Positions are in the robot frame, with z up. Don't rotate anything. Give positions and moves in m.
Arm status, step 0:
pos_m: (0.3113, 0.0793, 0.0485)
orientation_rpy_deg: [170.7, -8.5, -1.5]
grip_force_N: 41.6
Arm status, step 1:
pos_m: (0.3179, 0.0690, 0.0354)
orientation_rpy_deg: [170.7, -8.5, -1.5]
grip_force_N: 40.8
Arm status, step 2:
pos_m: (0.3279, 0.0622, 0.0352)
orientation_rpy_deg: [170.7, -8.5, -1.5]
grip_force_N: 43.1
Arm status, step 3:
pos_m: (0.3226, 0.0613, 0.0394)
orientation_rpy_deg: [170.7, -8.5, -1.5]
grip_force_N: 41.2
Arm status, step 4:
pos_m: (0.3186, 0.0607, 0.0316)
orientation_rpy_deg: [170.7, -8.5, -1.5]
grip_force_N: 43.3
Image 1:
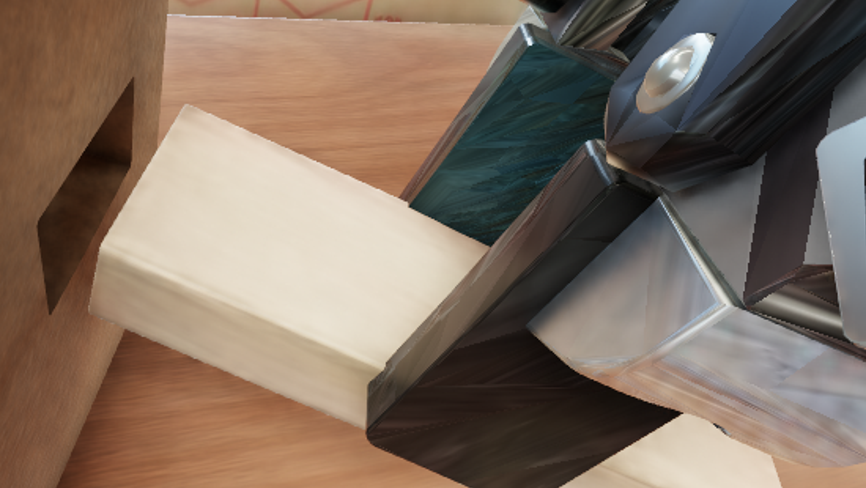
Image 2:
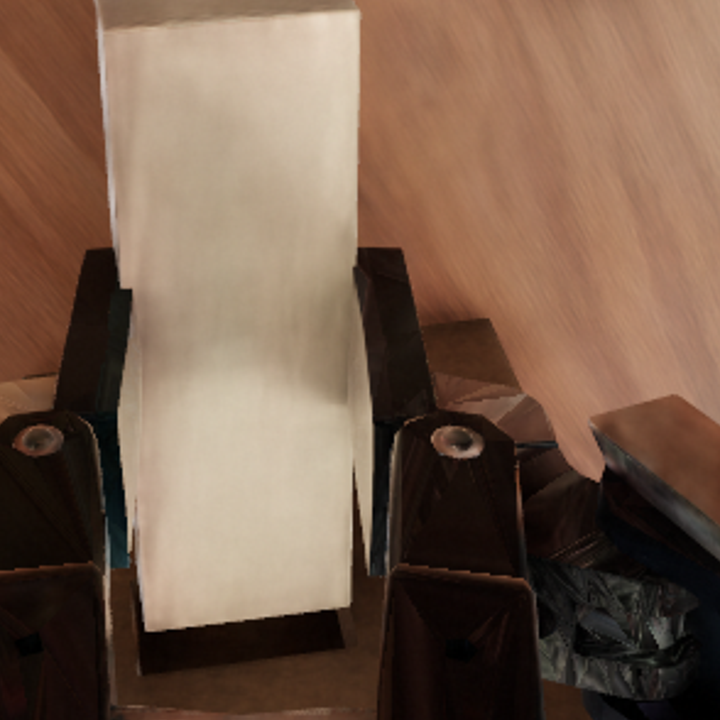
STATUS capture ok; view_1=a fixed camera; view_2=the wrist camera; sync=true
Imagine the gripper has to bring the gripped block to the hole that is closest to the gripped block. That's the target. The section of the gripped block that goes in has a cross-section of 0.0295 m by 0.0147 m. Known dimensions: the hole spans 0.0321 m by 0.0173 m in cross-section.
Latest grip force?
43.3 N
